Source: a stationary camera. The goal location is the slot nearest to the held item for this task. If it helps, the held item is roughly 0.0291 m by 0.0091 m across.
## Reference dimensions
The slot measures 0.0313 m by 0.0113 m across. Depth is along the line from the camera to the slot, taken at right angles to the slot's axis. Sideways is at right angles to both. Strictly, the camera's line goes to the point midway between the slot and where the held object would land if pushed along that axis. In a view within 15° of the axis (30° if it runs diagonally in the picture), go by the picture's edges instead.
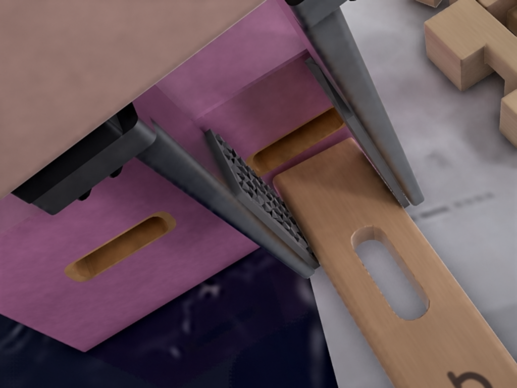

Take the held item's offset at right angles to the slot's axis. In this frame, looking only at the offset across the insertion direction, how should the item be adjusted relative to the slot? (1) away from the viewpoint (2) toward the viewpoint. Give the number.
2
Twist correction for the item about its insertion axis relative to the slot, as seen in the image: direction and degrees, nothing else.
counterclockwise 6.1°
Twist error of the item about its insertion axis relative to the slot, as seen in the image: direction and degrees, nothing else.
clockwise 6.1°
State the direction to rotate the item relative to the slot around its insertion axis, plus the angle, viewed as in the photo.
counterclockwise, 6.1°
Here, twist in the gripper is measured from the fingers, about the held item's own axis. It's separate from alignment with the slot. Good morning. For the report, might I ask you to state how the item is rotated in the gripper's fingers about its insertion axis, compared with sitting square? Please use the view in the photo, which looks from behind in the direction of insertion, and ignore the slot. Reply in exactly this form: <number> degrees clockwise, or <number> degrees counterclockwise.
14.4 degrees clockwise
